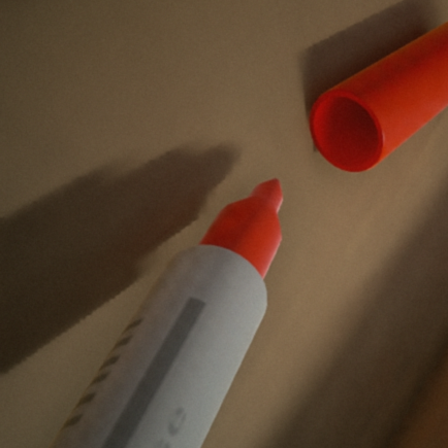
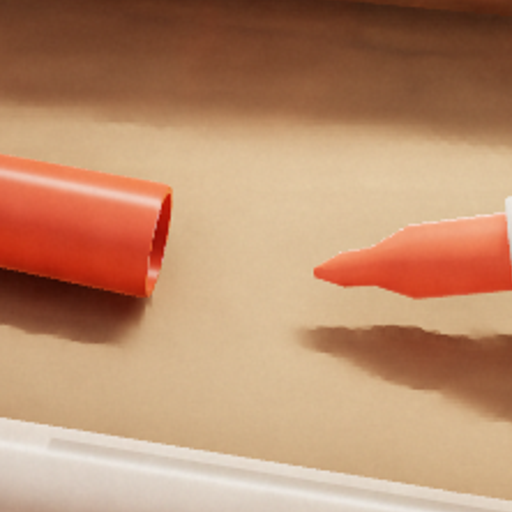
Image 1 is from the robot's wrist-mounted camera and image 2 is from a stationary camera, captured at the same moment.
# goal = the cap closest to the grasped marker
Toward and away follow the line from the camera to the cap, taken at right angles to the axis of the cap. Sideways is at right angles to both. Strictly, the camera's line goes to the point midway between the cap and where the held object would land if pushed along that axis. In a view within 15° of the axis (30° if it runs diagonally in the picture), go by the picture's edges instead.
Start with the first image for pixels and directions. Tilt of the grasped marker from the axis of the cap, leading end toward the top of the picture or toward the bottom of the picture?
Up

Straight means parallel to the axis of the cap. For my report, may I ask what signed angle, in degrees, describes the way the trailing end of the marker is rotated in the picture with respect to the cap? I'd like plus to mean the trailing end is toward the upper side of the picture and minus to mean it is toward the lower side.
-15°

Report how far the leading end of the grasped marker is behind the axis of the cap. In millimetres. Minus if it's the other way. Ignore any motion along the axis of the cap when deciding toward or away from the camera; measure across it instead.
+0.4

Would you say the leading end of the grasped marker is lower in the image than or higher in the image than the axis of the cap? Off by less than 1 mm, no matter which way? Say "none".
none

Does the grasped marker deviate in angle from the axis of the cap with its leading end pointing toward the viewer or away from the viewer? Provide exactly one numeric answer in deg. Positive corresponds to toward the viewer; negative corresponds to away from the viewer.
-9

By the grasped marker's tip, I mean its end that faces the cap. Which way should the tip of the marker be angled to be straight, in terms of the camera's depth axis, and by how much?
Toward the camera, 9°
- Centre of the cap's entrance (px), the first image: [345, 132]
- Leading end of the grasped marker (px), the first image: [275, 181]
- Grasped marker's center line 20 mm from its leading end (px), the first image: [218, 285]
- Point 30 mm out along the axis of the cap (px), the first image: [203, 230]
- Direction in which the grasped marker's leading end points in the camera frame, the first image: [0.20, -0.60, 0.77]
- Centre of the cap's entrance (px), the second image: [159, 241]
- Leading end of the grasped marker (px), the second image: [314, 273]
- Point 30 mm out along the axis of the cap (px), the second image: [450, 299]
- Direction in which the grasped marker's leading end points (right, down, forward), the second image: [-0.99, 0.11, 0.05]
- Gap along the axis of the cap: 16.0 mm
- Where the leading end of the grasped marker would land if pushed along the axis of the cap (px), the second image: [159, 242]
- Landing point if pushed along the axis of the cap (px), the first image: [344, 134]
